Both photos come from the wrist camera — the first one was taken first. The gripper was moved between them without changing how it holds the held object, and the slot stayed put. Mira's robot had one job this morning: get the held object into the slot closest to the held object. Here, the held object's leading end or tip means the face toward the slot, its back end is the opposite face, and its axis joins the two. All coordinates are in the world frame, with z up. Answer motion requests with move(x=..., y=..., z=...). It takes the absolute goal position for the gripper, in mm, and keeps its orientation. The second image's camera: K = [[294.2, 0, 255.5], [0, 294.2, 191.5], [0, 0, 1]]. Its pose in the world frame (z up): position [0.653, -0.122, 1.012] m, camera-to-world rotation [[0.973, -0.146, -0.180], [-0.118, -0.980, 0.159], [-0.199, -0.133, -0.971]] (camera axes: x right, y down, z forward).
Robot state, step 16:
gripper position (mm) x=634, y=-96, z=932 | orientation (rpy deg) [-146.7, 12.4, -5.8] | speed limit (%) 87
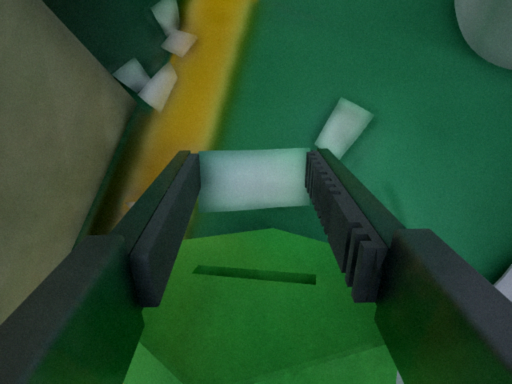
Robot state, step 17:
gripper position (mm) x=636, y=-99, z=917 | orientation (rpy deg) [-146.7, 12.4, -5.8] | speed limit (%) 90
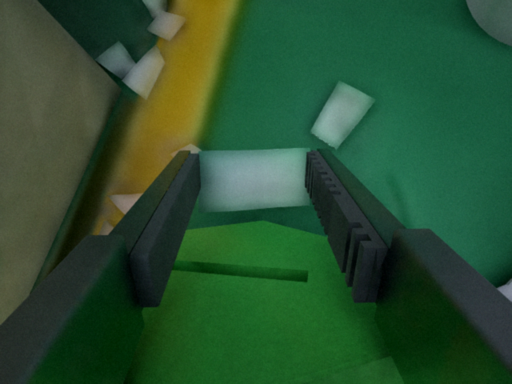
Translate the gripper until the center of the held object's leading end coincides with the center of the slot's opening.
move(x=631, y=-117, z=933)
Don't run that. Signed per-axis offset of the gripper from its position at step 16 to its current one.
x=2, y=-3, z=-15
